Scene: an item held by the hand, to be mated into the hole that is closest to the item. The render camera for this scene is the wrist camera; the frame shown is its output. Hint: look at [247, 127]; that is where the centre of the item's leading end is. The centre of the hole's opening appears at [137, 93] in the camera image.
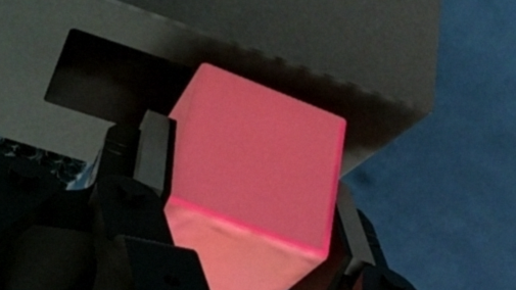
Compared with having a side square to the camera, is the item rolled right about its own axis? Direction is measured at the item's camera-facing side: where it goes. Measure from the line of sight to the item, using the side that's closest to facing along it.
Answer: yes
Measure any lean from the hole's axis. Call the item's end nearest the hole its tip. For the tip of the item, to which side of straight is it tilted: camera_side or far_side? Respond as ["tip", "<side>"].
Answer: ["tip", "far_side"]
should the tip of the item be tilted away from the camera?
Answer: no
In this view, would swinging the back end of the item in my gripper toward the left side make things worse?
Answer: Yes
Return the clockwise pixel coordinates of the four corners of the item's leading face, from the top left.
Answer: [203, 59], [348, 117], [283, 184], [154, 136]
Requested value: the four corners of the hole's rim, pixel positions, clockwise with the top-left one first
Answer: [70, 26], [243, 85], [190, 146], [42, 100]
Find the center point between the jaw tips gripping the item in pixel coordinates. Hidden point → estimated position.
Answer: [231, 193]
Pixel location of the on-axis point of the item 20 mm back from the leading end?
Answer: [231, 199]
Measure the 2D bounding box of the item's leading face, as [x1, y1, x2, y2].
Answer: [154, 59, 348, 184]
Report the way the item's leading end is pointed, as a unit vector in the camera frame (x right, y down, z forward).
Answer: [0.16, -0.79, 0.59]
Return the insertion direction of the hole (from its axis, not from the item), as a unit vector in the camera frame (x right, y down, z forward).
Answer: [0.15, -0.87, 0.47]
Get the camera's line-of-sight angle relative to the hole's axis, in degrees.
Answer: 63
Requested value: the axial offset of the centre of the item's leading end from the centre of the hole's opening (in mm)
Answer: 4
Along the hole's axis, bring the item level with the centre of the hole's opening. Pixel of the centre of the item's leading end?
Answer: [249, 114]
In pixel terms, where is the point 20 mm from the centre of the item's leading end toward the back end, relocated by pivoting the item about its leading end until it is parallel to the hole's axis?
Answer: [232, 204]
